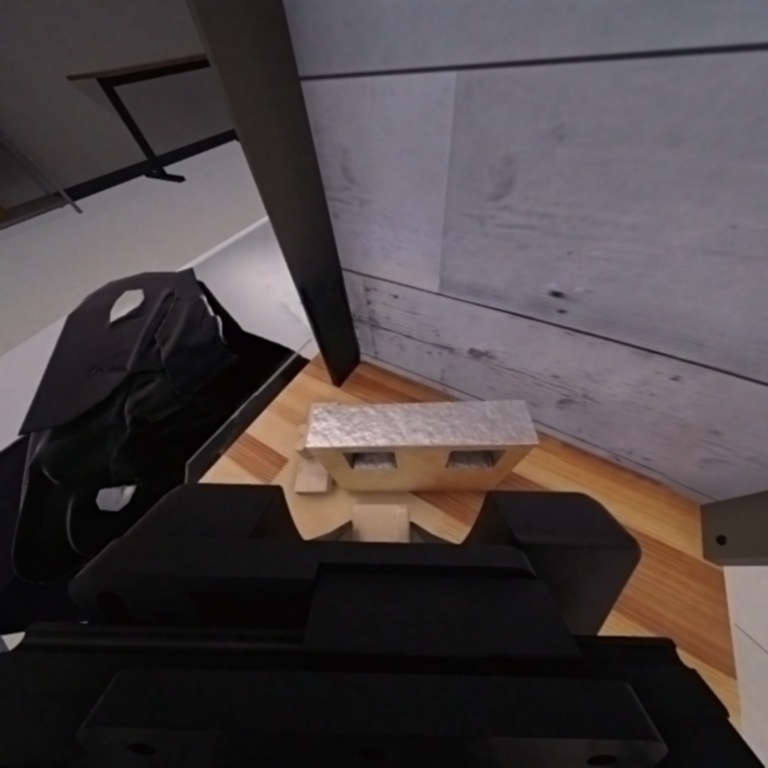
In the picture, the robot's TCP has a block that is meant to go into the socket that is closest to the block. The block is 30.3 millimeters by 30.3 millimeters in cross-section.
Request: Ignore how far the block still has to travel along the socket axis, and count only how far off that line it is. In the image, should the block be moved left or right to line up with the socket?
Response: Left
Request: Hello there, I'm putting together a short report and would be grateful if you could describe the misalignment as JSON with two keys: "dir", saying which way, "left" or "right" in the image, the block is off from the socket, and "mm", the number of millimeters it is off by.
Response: {"dir": "right", "mm": 8.0}
